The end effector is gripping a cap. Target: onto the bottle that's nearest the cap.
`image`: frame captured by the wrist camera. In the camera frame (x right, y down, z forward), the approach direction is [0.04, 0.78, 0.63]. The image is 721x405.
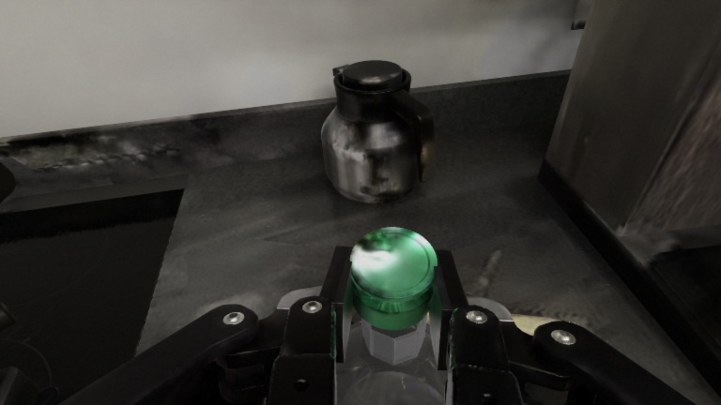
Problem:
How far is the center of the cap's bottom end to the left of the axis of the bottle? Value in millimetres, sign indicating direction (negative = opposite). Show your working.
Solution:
Lower end at (391, 291), bottle at (394, 312)
Gap along the axis ≈ 9.6 mm
Pushed straight on, it lands at (391, 307)
Its miss has a component of 2.7 px to the left
Scale that way ≈ 2.61 px/mm
Offset = 2.7 / 2.61 = 1.0 mm
Answer: 1.0
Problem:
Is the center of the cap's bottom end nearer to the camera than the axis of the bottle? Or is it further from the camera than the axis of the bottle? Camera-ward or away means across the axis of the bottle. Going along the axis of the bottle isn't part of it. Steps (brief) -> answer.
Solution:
Lower end at (391, 291), bottle at (394, 312)
Gap along the axis ≈ 9.6 mm
Pushed straight on, it lands at (391, 307)
Its miss has a component of 4.4 px further from the camera
Scale that way ≈ 2.19 px/mm
Offset = 4.4 / 2.19 = 2.0 mm
Answer: Further
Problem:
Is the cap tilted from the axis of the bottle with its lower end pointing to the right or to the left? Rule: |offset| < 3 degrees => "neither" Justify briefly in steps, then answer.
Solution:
Lower end at (391, 291)
10 mm back along its center line: (392, 276)
If it were straight, that would be at (391, 274)
The difference has a component of 0.3 px to the right
At about 2.84 px/mm, that's 0.3 / 2.84 = 0.1 mm
Its top leans asin(0.1 / 10) = 1° that way, so its lower end points to the left
Answer: neither
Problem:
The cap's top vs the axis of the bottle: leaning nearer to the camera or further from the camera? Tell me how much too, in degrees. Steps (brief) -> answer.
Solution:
Lower end at (391, 291)
10 mm back along its center line: (392, 276)
If it were straight, that would be at (391, 274)
The difference has a component of 2.4 px nearer to the camera
At about 2.19 px/mm, that's 2.4 / 2.19 = 1.1 mm
Its top leans asin(1.1 / 10) = 6° that way, so its lower end points further from the camera
Answer: 6 degrees nearer
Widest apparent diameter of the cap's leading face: 82 px
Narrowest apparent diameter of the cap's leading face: 72 px
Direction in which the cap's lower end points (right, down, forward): [0.04, 0.71, 0.71]
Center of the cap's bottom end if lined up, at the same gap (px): (394, 296)
